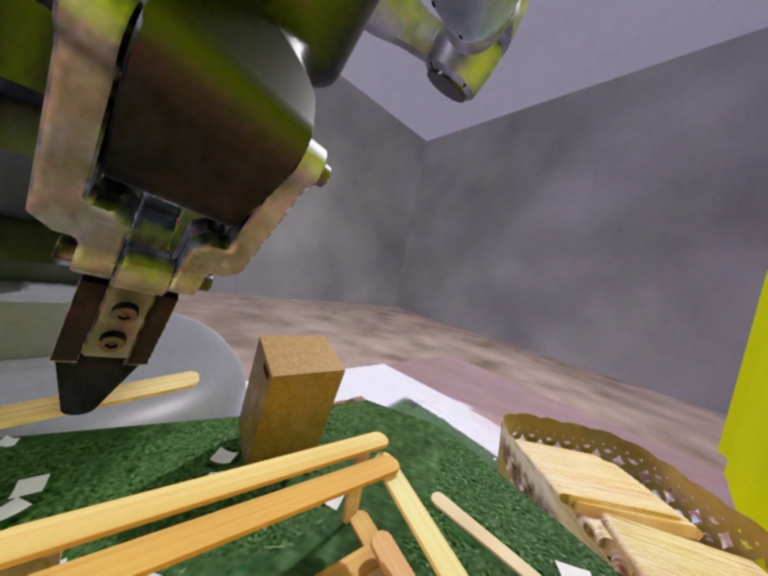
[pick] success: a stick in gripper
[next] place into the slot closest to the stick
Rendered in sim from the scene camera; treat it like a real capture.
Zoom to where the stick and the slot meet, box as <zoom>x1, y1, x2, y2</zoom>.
<zoom>50, 240, 280, 470</zoom>
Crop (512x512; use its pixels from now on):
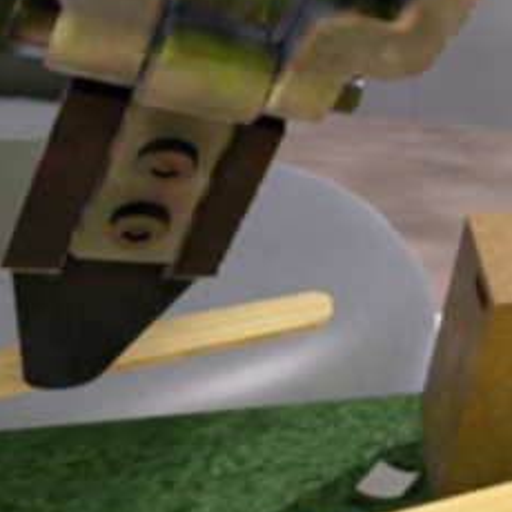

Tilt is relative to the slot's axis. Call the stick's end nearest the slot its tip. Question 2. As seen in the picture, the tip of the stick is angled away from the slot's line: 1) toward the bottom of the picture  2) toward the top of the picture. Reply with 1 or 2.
2

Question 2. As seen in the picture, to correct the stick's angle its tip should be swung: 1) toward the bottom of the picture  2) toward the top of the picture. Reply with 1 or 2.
1

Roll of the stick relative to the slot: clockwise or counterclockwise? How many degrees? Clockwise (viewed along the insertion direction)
2° counterclockwise

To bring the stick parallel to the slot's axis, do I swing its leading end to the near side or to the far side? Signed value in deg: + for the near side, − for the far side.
-8

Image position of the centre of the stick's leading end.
[331, 306]

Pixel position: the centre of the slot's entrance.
[480, 290]

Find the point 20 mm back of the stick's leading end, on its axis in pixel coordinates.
[191, 334]

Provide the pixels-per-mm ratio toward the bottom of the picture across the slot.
4.7

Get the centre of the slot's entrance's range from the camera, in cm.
14.5 cm

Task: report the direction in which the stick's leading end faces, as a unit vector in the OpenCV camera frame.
[0.84, -0.05, 0.54]

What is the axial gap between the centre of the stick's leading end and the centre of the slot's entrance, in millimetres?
26.6

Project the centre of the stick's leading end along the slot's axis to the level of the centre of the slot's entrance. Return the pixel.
[477, 295]

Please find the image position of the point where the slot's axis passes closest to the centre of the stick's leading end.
[333, 302]

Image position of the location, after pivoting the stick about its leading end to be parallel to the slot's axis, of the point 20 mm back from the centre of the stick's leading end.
[190, 318]
